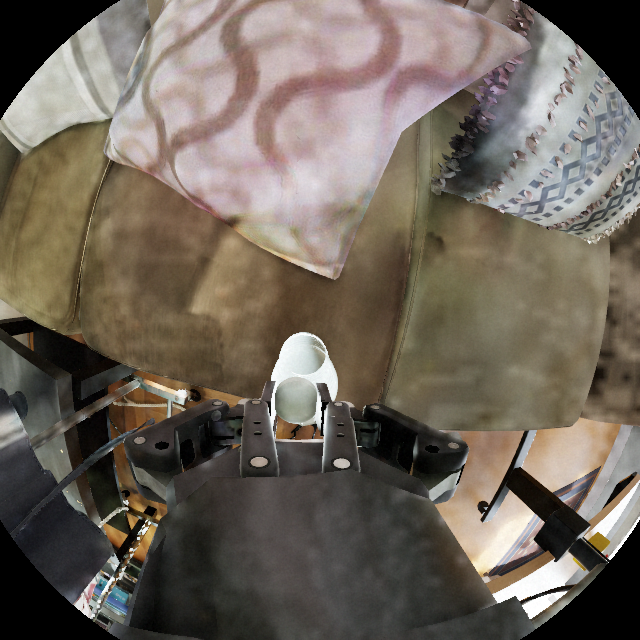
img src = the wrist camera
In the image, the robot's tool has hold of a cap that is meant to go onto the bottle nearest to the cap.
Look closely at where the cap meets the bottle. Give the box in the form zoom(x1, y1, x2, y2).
zoom(230, 350, 340, 460)
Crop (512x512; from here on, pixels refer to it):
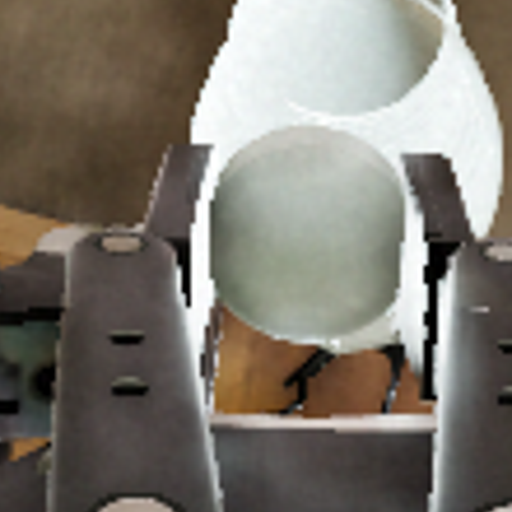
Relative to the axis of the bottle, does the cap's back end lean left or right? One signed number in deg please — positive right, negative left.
0.8
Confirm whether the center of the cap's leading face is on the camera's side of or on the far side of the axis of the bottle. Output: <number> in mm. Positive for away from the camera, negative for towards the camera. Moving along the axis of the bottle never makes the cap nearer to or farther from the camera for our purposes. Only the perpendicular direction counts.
-14.3
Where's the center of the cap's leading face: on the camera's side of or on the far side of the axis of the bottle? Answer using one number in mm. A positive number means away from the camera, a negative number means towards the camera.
-14.3
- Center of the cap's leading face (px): (309, 220)
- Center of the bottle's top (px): (350, 286)
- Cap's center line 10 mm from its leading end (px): (309, 245)
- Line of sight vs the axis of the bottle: 25.7 degrees
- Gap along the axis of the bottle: 7.1 mm
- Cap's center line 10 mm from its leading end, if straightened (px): (308, 247)
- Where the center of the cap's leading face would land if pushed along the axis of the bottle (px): (309, 202)
